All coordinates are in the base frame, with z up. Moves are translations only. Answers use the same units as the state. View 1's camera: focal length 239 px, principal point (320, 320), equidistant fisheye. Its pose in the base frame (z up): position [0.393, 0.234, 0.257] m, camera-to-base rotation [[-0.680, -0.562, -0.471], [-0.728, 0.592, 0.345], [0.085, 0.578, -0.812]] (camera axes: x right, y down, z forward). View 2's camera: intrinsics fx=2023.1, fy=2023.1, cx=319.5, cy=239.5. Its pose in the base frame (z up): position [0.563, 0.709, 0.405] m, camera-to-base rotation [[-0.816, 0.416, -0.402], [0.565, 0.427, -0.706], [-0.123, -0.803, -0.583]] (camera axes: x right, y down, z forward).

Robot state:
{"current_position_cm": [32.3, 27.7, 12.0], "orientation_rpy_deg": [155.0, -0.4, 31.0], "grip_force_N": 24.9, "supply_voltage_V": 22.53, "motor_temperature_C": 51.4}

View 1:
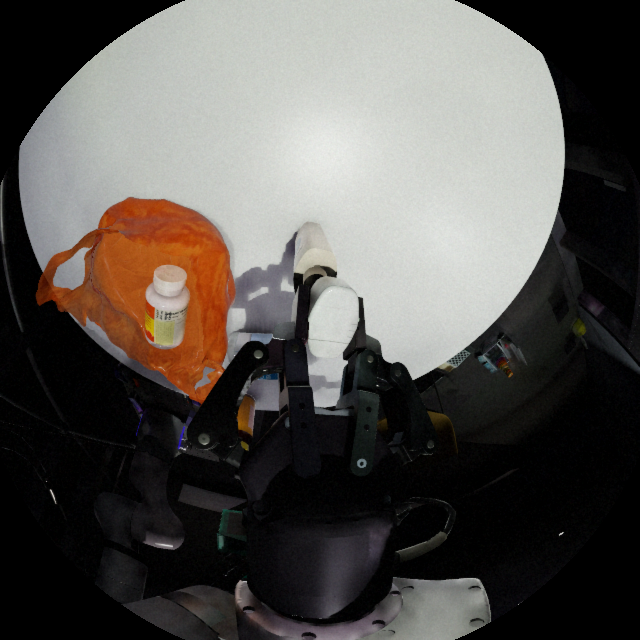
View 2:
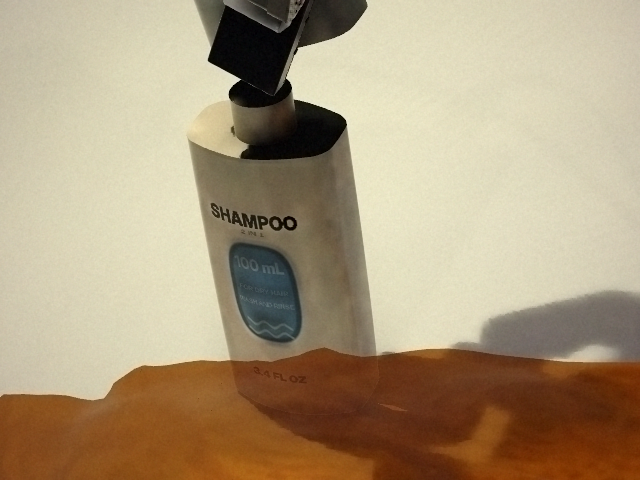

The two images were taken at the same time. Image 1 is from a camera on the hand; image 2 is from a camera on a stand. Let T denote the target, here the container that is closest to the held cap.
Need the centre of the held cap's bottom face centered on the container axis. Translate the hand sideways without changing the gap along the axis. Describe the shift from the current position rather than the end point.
[1.1, -0.3, 0.0]
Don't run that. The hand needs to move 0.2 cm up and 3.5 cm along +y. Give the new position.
[32.3, 31.2, 12.2]
